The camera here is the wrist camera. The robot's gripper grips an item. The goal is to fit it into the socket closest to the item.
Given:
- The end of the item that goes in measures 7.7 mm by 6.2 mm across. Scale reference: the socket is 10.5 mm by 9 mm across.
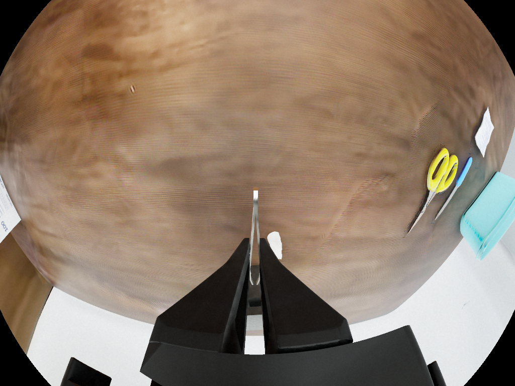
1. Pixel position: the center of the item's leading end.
[254, 283]
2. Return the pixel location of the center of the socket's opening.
[254, 301]
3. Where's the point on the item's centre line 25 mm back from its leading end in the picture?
[254, 264]
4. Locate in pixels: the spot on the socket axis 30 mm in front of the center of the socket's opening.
[252, 285]
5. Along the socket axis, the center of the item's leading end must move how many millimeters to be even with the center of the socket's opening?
30 mm
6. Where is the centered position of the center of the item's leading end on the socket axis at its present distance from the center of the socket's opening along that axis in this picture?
[252, 285]
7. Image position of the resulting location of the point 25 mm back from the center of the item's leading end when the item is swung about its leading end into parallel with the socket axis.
[252, 263]
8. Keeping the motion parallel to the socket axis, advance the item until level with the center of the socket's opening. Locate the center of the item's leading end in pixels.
[256, 300]
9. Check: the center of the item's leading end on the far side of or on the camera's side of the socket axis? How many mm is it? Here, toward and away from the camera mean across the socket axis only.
1 mm to the far side
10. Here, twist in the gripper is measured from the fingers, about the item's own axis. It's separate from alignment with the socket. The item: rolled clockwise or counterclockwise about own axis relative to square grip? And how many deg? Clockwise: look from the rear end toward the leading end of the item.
Hard to tell from this view: somewhere between 16.0° clockwise and 14.0° counterclockwise. A closer look or another angle would help.
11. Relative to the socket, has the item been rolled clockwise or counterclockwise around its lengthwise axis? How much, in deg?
Can't tell exactly from this view: probably between 25.0° clockwise and 5.0° counterclockwise. A closer look or another angle would help.
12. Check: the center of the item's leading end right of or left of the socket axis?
Right
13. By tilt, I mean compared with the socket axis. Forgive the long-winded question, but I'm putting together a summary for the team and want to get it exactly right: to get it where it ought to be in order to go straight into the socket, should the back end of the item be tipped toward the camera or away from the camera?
Away
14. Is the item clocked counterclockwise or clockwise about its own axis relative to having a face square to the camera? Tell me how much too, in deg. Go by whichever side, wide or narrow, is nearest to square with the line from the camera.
Hard to tell from this view: somewhere between 15.0° clockwise and 15.0° counterclockwise. I'd look again from closer, or from another side.
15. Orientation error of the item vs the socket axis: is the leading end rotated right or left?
Left
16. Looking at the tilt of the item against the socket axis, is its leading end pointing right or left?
Left
